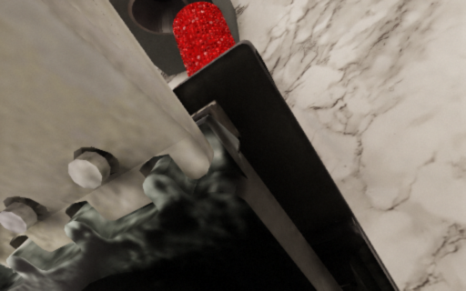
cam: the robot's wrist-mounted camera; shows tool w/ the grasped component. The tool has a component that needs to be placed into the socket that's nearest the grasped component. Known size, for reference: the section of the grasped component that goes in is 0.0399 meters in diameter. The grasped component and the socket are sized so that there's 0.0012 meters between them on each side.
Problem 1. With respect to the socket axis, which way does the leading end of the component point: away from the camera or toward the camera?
away

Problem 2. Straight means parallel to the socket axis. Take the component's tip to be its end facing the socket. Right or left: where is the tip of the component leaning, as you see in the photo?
left

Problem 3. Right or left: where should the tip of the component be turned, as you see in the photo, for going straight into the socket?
right

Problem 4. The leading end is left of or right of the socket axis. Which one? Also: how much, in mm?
right, 26.2 mm

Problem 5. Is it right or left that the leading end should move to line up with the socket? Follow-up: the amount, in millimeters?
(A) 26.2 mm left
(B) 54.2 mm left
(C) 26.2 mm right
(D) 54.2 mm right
A

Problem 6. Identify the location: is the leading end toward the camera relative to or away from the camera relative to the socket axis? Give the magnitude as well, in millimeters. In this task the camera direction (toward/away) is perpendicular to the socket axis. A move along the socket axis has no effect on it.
toward, 5.3 mm
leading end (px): (197, 22)
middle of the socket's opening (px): (161, 14)
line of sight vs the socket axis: 49 degrees
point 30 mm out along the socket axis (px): (163, 48)
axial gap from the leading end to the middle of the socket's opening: 11.9 mm
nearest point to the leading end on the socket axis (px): (162, 27)
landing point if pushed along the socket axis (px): (195, 9)
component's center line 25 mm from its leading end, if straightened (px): (200, 51)
